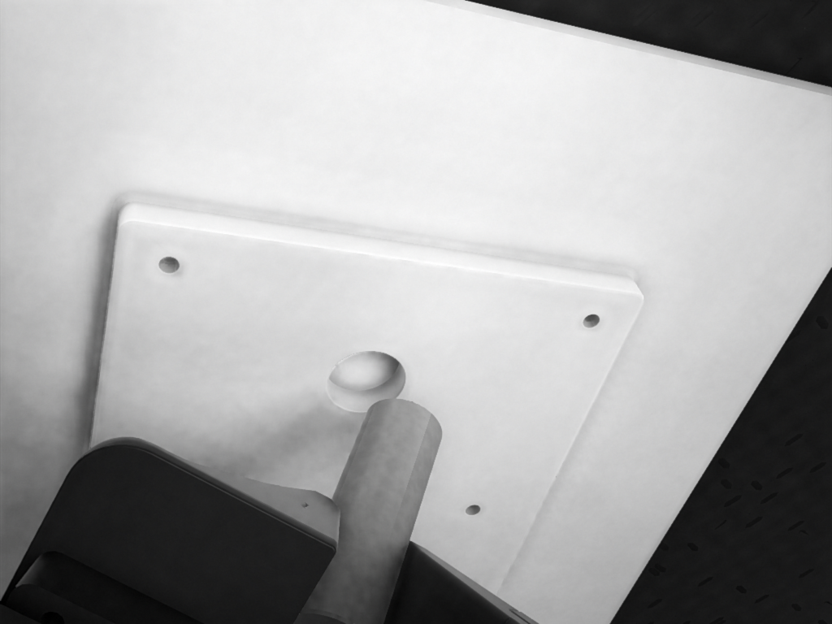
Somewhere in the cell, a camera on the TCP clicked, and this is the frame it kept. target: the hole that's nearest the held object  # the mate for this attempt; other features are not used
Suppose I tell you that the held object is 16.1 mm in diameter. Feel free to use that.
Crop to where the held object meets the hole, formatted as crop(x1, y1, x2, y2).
crop(230, 204, 650, 624)
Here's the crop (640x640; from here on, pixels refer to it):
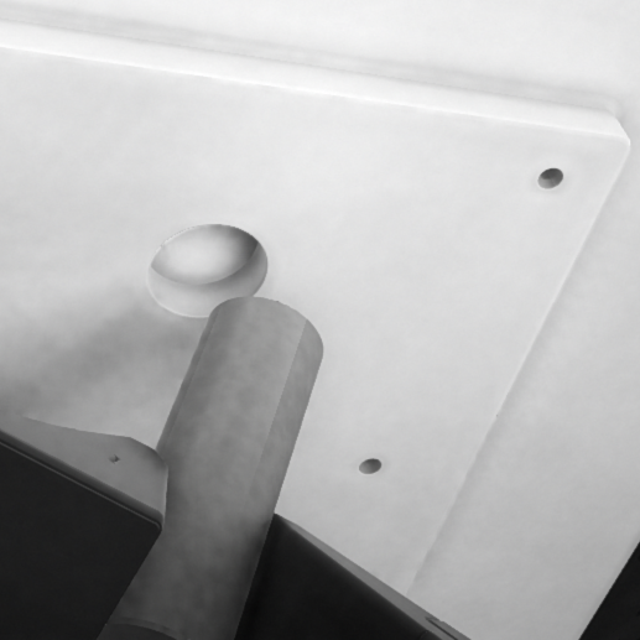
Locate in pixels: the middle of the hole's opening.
(207, 272)
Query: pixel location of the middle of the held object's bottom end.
(265, 337)
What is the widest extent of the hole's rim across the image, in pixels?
121 px
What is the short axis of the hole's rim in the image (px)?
90 px
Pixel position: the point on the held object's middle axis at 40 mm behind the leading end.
(173, 592)
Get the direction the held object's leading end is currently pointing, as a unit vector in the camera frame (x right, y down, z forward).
[0.25, -0.64, 0.73]
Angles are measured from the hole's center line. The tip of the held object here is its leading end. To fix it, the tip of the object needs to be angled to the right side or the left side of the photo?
It needs to be angled to the left side.
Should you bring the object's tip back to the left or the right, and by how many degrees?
The left, 25.1°
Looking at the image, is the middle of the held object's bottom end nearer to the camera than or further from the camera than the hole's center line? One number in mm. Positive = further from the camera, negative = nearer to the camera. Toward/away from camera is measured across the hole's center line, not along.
-2
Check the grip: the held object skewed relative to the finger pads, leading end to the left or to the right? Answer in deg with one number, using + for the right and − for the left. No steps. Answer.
0.0
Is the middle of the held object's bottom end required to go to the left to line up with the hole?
Yes
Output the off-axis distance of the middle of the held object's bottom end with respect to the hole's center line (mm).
6 mm
